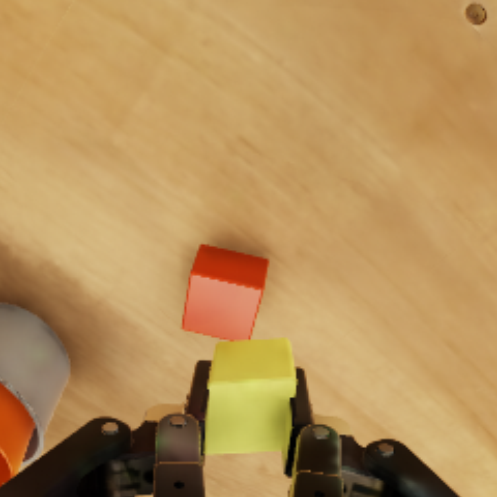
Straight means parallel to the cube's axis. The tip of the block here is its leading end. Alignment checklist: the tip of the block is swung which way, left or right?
left
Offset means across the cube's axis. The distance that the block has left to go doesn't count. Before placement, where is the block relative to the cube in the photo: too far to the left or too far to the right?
It's too far to the right.
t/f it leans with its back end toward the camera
true
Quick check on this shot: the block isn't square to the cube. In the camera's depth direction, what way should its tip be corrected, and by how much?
Toward the camera, 16°
